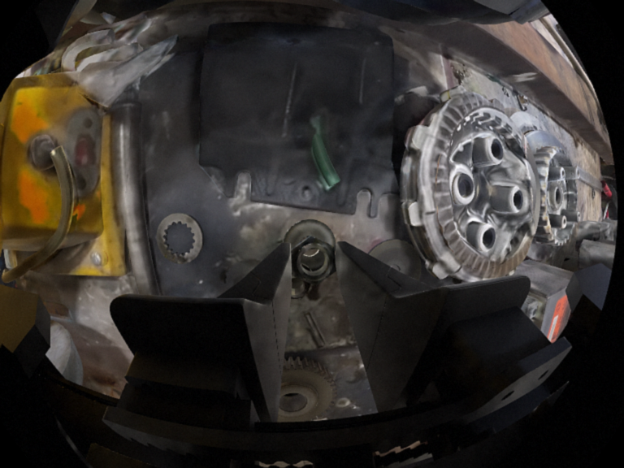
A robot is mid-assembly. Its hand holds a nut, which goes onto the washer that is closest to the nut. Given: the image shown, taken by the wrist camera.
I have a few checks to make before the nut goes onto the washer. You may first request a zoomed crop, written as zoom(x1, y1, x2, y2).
zoom(260, 200, 380, 320)
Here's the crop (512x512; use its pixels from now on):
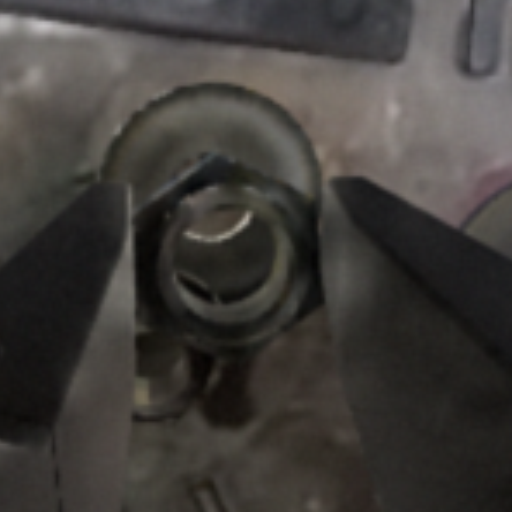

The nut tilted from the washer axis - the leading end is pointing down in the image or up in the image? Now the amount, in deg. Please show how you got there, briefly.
Leading end at x=223, y=252
10 mm back along its center line: x=230, y=267
If it were straight, that would be at x=239, y=275
The difference has a component of 7.5 px up in the image
At about 9.32 px/mm, that's 7.5 / 9.32 = 0.8 mm
Its rear end leans asin(0.8 / 10) = 5° that way, so its leading end points down in the image
Answer: 5° down

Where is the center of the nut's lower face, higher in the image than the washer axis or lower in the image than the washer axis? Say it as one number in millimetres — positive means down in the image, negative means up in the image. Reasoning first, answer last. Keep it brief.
Leading end at x=223, y=252, washer at x=212, y=198
Gap along the axis ≈ 15.8 mm
Pushed straight on, it lands at x=201, y=223
Its miss has a component of 24.5 px down in the image
Scale that way ≈ 7.72 px/mm
Offset = 24.5 / 7.72 = 3.2 mm
Answer: 3.2
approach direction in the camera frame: [-0.17, -0.14, 0.98]
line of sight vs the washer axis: 14°
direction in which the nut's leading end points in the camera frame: [-0.08, -0.06, 1.00]
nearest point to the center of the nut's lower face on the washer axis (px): x=235, y=224
